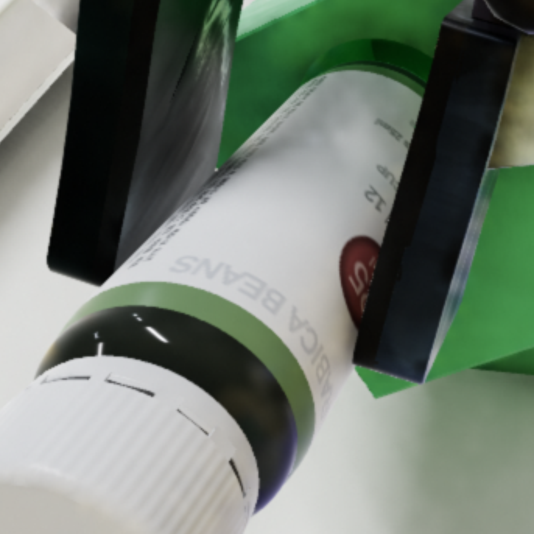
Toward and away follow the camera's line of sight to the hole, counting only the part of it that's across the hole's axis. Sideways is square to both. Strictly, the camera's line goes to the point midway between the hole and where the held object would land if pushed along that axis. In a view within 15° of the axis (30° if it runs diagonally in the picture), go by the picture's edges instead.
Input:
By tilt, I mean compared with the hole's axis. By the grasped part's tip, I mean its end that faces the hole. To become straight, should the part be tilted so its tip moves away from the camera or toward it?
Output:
It should be tilted so its tip moves toward the camera.
